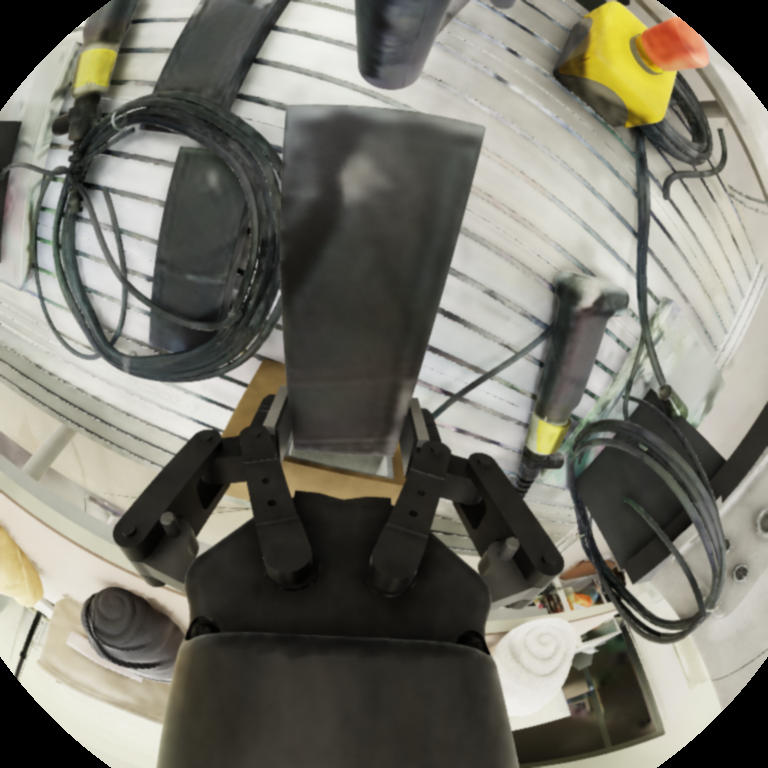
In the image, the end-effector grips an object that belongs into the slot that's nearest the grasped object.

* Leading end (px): (344, 440)
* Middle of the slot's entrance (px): (340, 454)
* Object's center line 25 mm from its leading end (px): (346, 411)
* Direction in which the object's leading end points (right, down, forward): [-0.11, 0.71, 0.70]
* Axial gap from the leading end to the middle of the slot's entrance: 11.3 mm
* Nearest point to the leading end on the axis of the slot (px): (345, 440)
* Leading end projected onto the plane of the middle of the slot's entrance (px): (339, 454)
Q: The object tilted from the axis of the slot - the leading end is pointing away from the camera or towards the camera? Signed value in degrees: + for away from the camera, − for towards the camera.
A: 17
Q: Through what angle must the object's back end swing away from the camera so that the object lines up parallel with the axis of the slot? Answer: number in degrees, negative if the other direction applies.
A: 17
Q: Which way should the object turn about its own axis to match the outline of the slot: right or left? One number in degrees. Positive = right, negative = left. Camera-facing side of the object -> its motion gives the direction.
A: -1
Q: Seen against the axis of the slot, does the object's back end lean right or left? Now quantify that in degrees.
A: 10° left
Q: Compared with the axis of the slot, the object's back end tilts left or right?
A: Left
